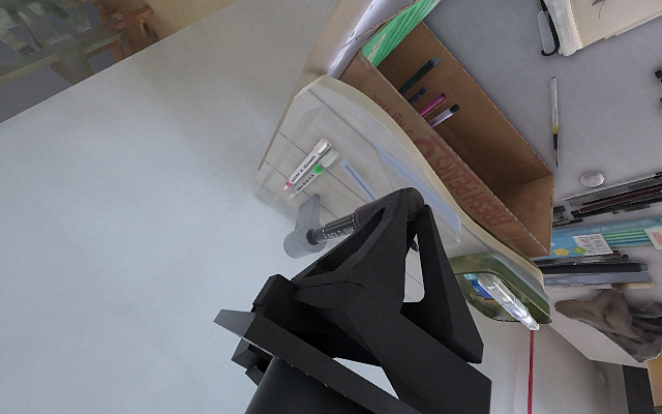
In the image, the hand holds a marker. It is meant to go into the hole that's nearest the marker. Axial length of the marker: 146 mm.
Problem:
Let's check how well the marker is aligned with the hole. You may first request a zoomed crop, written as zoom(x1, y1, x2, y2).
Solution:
zoom(250, 190, 360, 300)
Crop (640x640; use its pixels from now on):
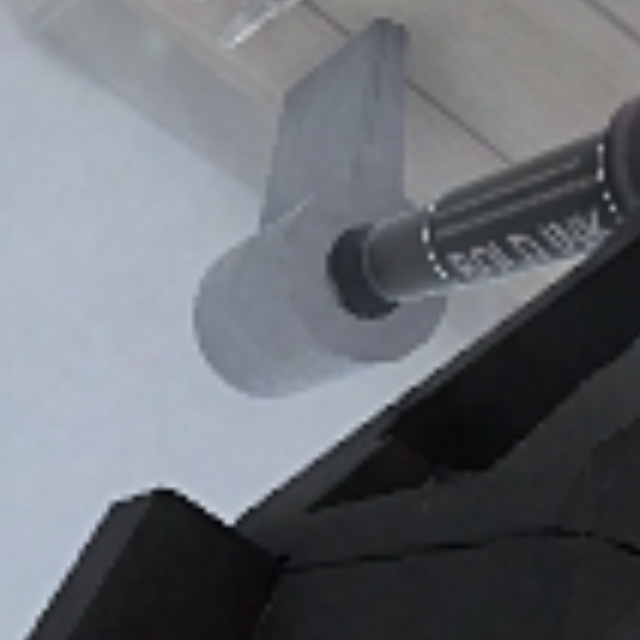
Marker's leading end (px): (391, 261)
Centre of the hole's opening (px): (368, 271)
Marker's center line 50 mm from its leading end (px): (514, 217)
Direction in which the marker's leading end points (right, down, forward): [-0.43, 0.23, 0.87]
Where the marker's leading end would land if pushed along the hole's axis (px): (355, 278)

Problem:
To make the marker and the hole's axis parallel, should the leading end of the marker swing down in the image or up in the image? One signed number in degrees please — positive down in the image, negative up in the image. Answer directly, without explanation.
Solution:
2

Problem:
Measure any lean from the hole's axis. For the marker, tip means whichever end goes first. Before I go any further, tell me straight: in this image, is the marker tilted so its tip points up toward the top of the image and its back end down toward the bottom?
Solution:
Yes

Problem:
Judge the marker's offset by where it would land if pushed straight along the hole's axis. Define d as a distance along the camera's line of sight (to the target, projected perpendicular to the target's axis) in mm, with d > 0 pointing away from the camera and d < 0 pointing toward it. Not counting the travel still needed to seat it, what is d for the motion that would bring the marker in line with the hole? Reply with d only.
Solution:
3.2

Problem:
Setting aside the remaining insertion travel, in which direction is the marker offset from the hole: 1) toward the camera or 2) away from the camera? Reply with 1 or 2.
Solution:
1

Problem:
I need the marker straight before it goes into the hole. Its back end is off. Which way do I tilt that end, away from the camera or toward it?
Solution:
Away from the camera.

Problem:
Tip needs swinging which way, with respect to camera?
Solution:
Toward the camera.
